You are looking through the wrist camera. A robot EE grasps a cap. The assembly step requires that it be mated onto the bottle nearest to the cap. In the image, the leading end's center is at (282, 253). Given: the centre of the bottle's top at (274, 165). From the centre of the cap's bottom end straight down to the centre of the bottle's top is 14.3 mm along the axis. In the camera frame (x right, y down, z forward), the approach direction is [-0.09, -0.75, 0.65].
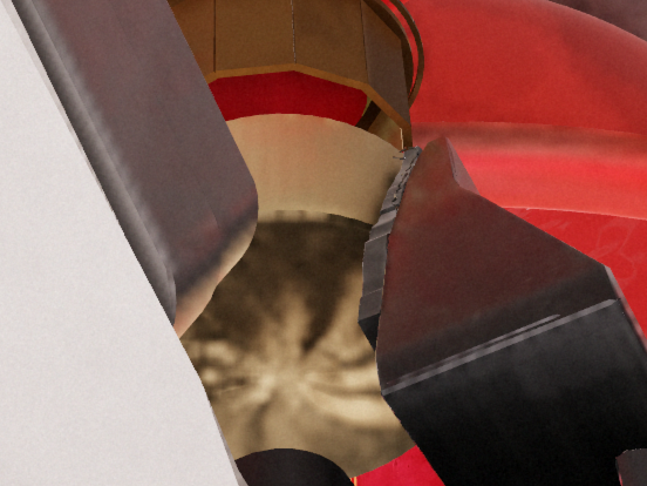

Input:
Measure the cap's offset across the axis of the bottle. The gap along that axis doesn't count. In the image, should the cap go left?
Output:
Yes

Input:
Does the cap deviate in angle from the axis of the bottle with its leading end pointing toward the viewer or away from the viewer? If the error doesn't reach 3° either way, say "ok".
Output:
Away

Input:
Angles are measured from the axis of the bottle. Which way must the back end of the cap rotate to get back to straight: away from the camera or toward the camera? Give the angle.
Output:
Away from the camera, 13.7°

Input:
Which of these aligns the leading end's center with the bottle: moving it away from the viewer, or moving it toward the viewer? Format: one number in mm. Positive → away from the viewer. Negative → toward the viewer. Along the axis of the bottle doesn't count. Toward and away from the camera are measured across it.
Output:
-2.4

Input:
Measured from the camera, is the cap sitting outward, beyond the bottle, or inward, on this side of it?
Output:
Outward
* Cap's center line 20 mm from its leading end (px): (284, 350)
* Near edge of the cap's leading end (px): (278, 111)
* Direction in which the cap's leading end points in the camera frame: [-0.10, -0.58, 0.81]
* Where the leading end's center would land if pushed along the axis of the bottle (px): (279, 176)
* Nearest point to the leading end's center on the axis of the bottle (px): (276, 243)
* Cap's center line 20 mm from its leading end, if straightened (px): (286, 374)
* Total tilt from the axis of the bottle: 13.7°
